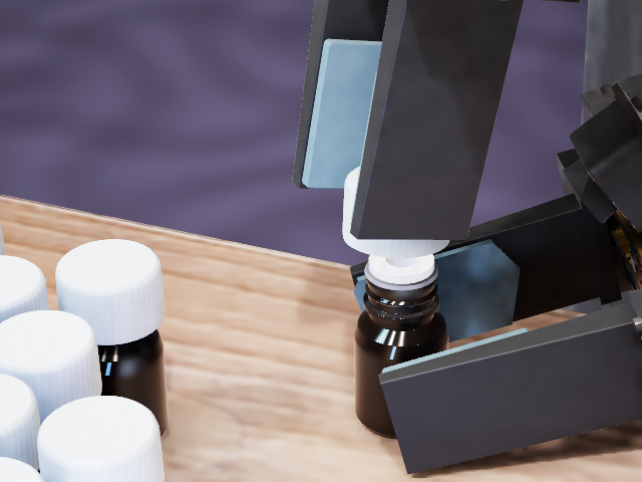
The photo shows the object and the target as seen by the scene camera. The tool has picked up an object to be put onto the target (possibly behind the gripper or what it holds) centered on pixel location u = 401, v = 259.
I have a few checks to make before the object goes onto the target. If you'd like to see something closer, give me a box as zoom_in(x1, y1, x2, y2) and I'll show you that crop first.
zoom_in(320, 170, 510, 360)
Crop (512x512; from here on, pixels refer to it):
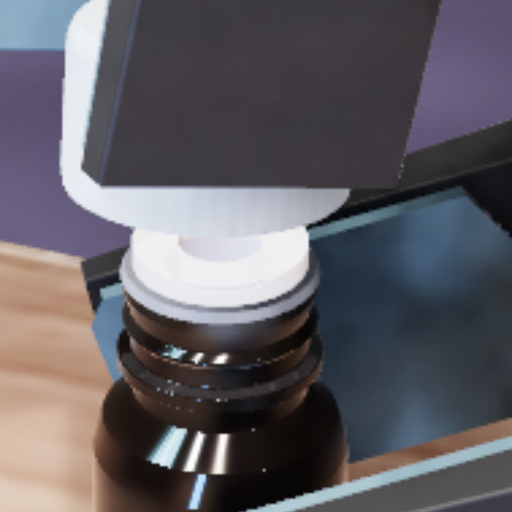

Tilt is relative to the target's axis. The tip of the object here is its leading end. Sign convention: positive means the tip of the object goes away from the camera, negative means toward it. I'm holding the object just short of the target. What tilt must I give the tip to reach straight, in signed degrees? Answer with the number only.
7.0

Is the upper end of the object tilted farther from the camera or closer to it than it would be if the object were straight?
farther

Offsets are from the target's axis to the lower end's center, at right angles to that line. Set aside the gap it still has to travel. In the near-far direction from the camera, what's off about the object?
It's too near the camera.

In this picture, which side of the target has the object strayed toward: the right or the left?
It has strayed toward the left.

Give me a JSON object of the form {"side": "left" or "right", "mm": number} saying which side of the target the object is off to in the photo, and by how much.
{"side": "left", "mm": 1.4}

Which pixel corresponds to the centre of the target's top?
[220, 240]

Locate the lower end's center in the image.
[206, 180]

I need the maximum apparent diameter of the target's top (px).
180

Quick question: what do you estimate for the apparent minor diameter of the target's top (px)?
90

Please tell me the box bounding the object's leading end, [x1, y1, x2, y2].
[61, 125, 351, 238]

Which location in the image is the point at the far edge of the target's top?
[220, 195]

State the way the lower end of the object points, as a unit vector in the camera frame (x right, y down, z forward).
[-0.02, 0.92, 0.39]

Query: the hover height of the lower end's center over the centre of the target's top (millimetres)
8.5

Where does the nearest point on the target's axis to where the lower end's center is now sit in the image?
[220, 162]

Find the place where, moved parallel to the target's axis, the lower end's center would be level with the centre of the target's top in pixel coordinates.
[205, 258]
